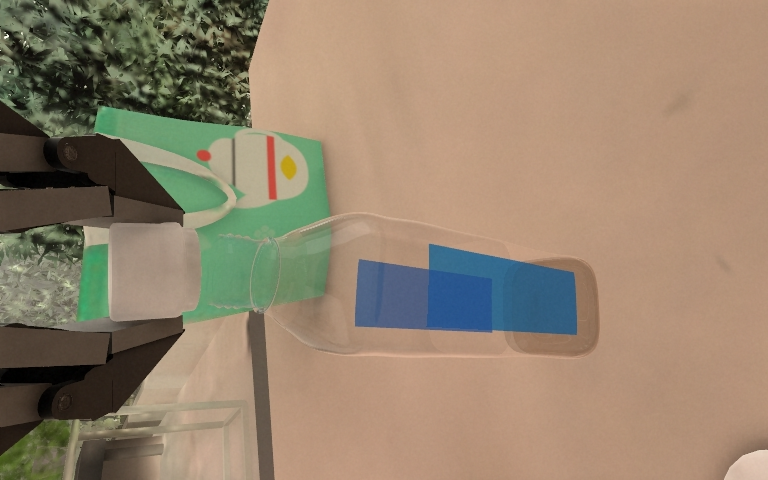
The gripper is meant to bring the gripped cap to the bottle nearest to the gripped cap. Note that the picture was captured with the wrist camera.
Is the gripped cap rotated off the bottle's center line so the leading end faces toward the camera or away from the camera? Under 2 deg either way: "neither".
neither

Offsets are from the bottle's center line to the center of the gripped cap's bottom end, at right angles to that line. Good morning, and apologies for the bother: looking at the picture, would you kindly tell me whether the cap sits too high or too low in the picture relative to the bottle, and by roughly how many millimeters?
Too low, by 0.8 mm

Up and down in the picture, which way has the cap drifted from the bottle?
Down

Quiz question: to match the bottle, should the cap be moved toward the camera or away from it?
Toward it

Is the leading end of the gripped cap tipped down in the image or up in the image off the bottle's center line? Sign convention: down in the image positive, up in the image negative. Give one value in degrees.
-9
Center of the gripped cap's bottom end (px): (192,269)
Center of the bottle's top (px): (220,269)
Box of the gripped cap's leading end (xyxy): [185, 227, 201, 310]
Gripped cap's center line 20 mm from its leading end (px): (126,271)
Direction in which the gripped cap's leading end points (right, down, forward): [0.82, 0.00, 0.57]
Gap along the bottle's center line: 8.6 mm
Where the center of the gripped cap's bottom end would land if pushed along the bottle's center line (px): (218,271)
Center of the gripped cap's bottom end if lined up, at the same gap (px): (194,266)
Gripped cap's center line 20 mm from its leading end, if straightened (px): (127,261)
